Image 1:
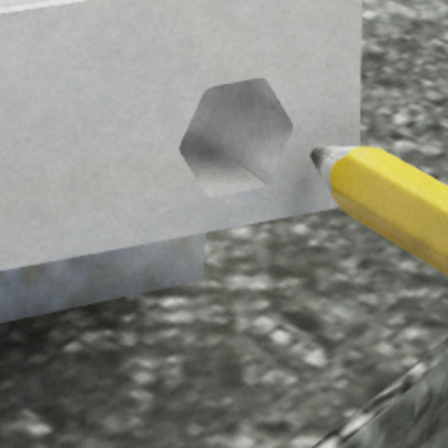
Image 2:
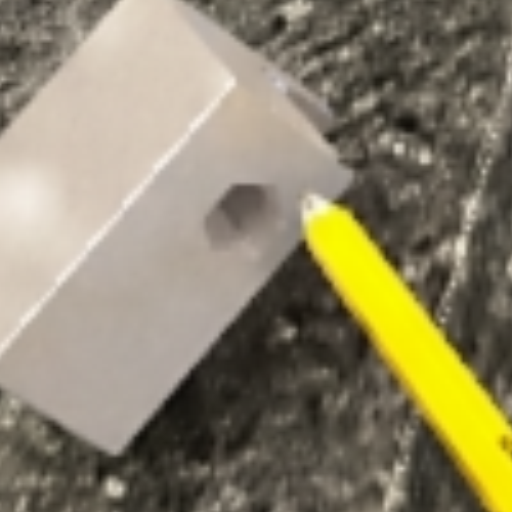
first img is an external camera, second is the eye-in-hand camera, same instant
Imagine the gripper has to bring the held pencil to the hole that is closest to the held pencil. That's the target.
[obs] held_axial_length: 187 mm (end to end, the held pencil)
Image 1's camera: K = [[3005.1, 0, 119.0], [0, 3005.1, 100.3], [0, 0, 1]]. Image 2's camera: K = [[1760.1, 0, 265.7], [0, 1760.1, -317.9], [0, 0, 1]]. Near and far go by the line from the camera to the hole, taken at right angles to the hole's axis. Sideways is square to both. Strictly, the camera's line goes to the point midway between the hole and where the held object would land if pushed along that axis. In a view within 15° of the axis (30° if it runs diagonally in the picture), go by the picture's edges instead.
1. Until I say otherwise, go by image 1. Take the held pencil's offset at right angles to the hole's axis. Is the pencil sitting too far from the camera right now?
Yes
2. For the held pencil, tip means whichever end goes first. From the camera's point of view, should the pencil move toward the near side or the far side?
Toward the near side.
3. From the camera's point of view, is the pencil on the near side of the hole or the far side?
The far side.
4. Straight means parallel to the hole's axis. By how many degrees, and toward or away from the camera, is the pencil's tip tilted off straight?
4 degrees, away from the camera.
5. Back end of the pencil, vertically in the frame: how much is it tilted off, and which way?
2°, up
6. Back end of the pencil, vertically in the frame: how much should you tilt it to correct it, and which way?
2°, down
